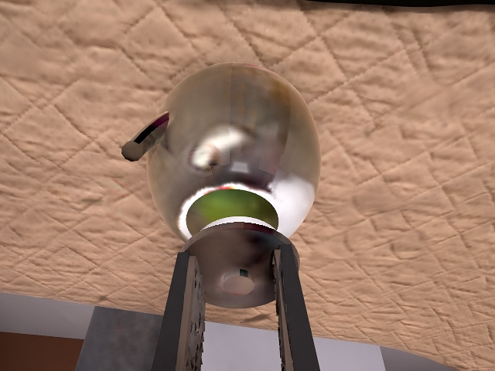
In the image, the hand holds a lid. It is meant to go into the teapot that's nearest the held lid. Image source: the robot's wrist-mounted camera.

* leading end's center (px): (238, 249)
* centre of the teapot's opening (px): (232, 223)
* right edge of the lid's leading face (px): (283, 250)
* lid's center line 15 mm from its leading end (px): (238, 280)
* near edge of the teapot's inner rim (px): (233, 188)
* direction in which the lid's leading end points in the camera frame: [-0.02, -0.61, 0.79]
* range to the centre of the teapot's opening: 17.8 cm
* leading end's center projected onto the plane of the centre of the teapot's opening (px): (239, 217)
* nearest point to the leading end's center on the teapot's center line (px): (231, 255)
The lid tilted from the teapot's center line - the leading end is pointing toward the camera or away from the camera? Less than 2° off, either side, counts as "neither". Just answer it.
away
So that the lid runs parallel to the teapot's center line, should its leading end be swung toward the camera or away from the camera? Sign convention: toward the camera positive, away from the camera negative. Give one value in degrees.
4
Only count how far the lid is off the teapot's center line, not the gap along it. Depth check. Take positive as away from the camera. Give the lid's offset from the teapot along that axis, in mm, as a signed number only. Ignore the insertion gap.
-3.4
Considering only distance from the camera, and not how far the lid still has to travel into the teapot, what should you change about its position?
Move it farther from the camera
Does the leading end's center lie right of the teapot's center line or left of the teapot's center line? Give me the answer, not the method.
right
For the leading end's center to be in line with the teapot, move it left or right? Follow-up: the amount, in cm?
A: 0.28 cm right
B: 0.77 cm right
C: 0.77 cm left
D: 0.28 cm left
D
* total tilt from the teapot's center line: 4°
